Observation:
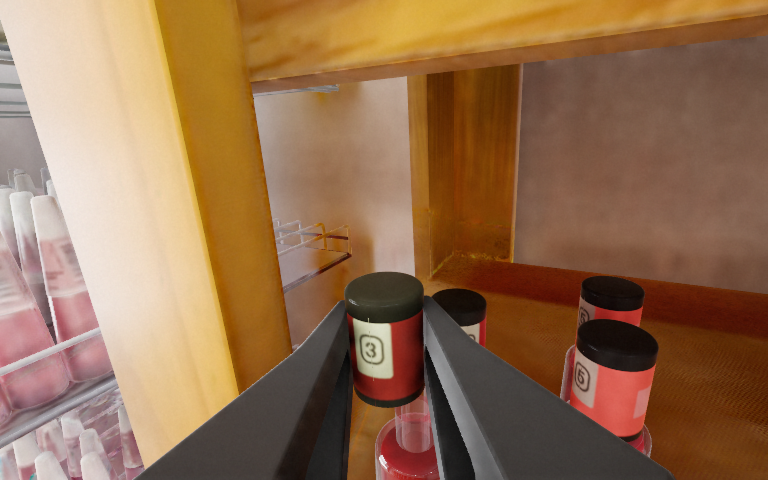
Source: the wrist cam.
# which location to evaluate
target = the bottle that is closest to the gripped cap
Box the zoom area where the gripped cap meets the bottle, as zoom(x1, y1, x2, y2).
zoom(250, 200, 530, 480)
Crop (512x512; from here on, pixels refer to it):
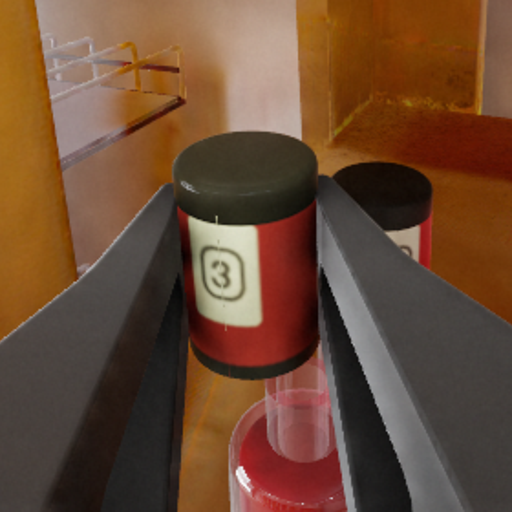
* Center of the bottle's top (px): (301, 381)
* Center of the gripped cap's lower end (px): (254, 332)
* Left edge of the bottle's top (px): (264, 382)
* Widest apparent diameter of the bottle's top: 75 px
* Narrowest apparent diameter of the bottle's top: 53 px
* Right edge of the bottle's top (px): (338, 379)
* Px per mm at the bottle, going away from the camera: 4.1
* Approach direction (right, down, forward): [0.05, 0.95, 0.31]
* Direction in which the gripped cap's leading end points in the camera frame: [0.05, 0.95, 0.31]
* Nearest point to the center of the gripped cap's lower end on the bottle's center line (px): (299, 314)
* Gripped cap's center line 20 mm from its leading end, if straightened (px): (248, 225)
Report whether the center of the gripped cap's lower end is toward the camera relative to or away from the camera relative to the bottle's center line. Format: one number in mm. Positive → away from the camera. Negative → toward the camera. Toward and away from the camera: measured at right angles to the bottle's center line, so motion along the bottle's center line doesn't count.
-4.1
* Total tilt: 0°
